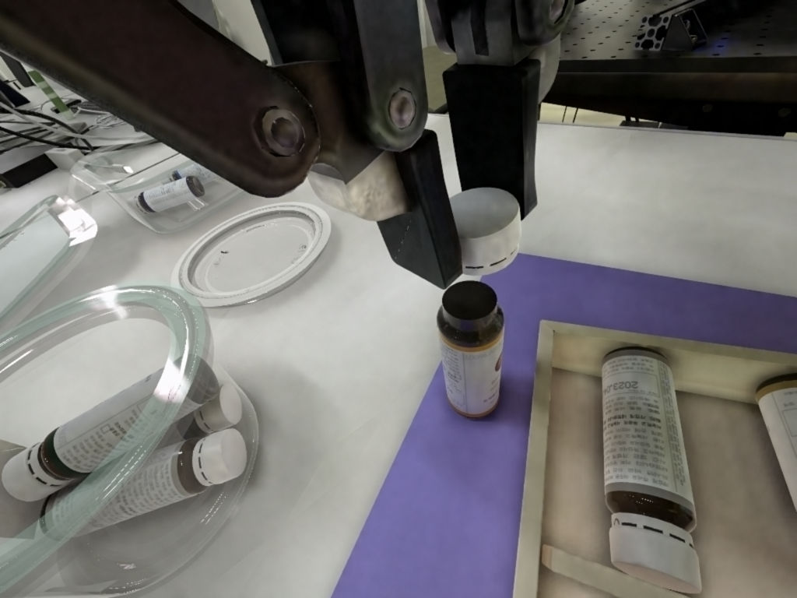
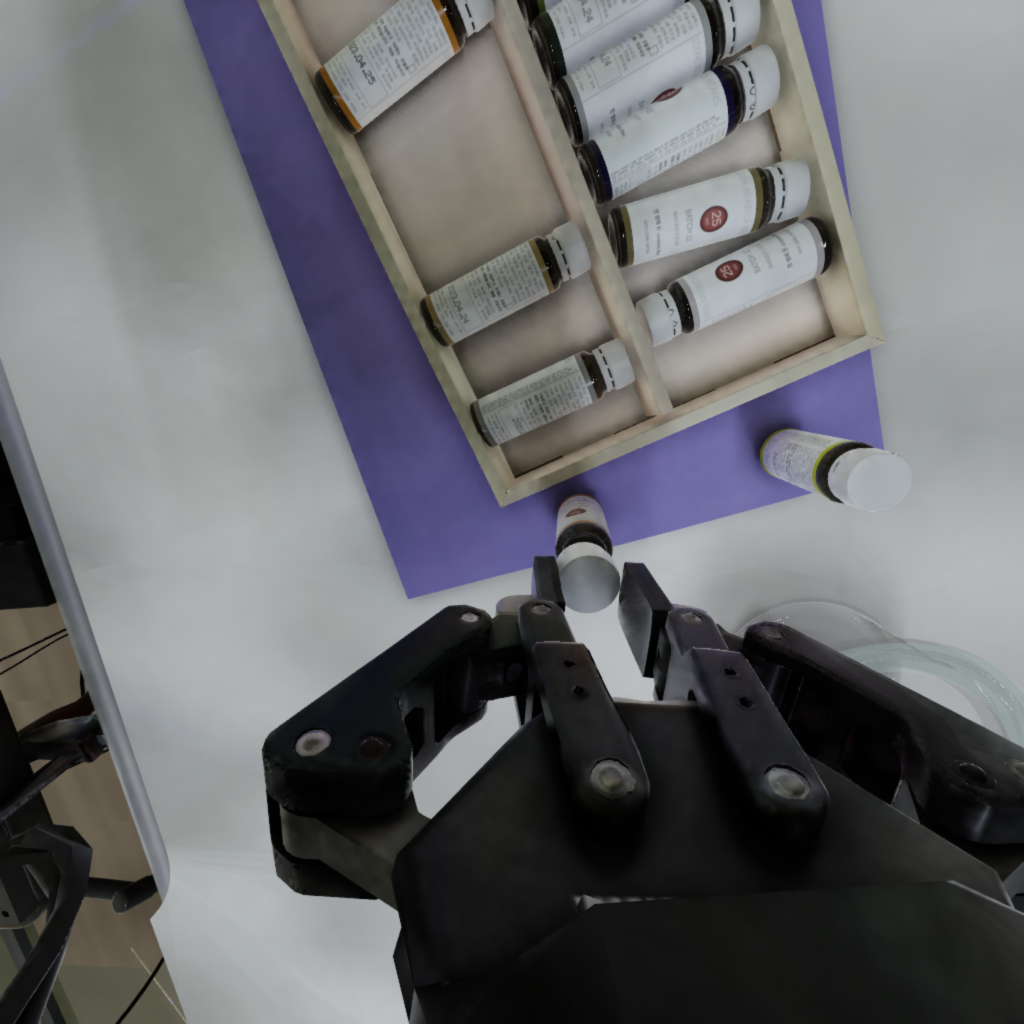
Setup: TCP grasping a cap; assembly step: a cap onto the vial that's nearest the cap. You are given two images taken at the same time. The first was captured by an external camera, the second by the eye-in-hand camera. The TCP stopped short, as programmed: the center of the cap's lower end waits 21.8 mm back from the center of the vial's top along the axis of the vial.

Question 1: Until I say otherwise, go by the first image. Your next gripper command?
Tilt the cap's back end 5° to the right and 4° away from the viewer, pivoting on its leading end. Move the cap 3.8 mm to the left and 1.0 mm away from the viewer. Then guide it straight on.
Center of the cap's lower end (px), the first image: (480, 249)
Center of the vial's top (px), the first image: (469, 299)
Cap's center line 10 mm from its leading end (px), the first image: (476, 221)
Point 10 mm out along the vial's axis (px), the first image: (468, 277)
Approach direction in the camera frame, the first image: [0.18, 0.68, 0.71]
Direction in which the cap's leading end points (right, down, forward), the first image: [0.28, 0.63, 0.73]
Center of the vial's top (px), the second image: (584, 558)
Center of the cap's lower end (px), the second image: (583, 569)
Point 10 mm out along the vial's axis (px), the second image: (585, 567)
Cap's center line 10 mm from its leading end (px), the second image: (587, 580)
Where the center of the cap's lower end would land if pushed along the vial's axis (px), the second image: (581, 549)
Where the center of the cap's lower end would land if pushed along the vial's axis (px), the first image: (480, 301)
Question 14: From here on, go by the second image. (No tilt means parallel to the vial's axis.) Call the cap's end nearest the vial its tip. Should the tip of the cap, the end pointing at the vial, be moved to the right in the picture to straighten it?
Yes
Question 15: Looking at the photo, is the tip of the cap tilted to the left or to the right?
To the left.
